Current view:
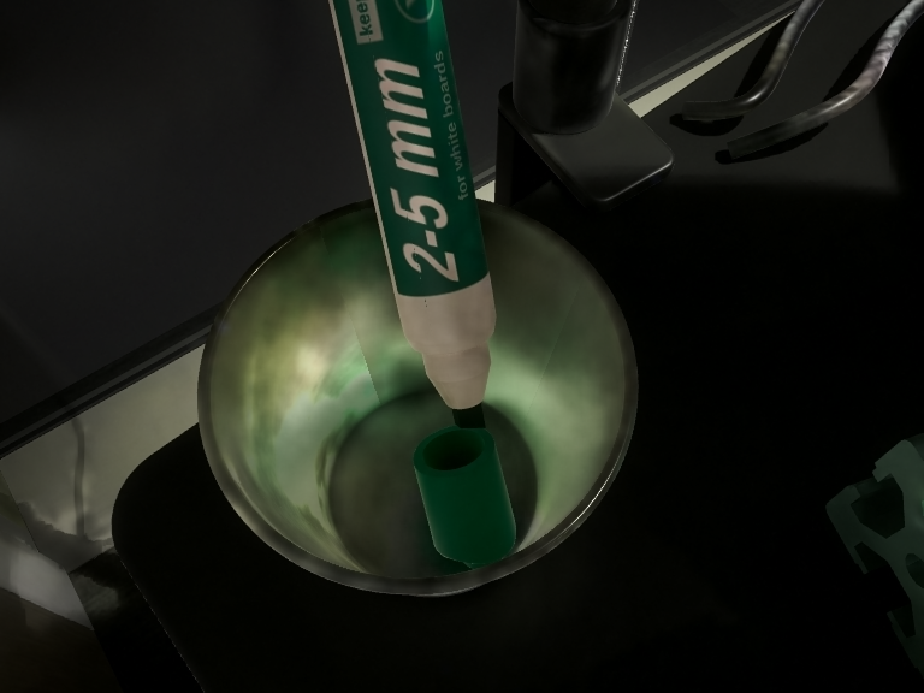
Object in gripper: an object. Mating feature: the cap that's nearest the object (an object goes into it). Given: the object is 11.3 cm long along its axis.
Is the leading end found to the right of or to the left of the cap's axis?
right
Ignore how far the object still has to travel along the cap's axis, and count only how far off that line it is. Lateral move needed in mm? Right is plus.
-4.9 mm
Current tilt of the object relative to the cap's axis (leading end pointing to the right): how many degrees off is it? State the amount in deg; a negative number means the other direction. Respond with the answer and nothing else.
-3
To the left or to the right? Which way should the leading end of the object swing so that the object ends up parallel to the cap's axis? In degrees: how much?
right, 3°
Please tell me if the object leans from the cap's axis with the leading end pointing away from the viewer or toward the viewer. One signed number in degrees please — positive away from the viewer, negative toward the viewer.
-6
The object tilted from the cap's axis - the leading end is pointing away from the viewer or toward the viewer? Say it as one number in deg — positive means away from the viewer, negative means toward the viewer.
-6
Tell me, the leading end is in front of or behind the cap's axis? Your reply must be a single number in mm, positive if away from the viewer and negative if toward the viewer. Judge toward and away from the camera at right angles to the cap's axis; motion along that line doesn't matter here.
-3.3
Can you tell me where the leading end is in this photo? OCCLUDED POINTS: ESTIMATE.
[474, 429]
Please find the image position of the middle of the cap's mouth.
[453, 449]
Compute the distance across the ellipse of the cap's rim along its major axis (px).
64 px
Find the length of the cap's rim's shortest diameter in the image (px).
38 px
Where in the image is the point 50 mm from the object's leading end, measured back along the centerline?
[422, 167]
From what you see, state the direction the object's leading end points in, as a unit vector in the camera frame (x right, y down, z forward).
[0.18, 0.90, 0.40]
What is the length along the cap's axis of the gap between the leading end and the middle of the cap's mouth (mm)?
5.6 mm
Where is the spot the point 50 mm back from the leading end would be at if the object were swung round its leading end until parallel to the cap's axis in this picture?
[407, 179]
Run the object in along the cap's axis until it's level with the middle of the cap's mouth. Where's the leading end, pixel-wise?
[480, 452]
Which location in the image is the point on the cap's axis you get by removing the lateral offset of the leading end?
[446, 426]
